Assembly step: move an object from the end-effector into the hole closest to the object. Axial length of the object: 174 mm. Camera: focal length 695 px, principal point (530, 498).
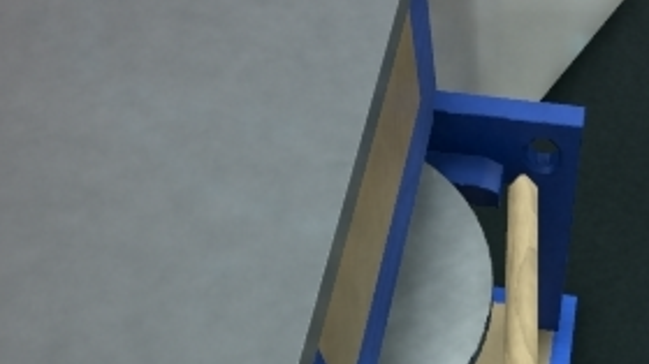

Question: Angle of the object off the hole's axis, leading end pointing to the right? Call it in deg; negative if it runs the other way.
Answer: -5
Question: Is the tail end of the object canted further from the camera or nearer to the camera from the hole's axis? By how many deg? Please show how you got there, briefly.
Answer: Leading end at (523, 180)
50 mm back along its center line: (521, 307)
If it were straight, that would be at (500, 328)
The difference has a component of 21.4 px nearer to the camera
At about 2.35 px/mm, that's 21.4 / 2.35 = 9.1 mm
Its tail end leans asin(9.1 / 50) = 10° that way, so its leading end points further from the camera
Final answer: 10 degrees nearer
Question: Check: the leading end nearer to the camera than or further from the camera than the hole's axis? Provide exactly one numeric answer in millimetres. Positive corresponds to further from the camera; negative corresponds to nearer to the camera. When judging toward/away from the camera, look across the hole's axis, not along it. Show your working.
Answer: Leading end at (523, 180), hole at (542, 156)
Gap along the axis ≈ 12.2 mm
Pushed straight in, it lands at (528, 147)
Its miss has a component of 5.7 px nearer to the camera
Scale that way ≈ 2.81 px/mm
Offset = 5.7 / 2.81 = 2.0 mm
Final answer: -2.0
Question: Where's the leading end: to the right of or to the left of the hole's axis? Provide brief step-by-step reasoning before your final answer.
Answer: Leading end at (523, 180), hole at (542, 156)
Gap along the axis ≈ 12.2 mm
Pushed straight in, it lands at (528, 147)
Its miss has a component of 14.9 px to the left
Scale that way ≈ 3.45 px/mm
Offset = 14.9 / 3.45 = 4.3 mm
Final answer: Left
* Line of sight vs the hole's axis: 43 degrees
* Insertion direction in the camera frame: [0.11, -0.93, 0.35]
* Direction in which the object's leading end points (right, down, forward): [0.01, -0.86, 0.51]
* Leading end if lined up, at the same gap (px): (537, 188)
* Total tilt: 12 degrees
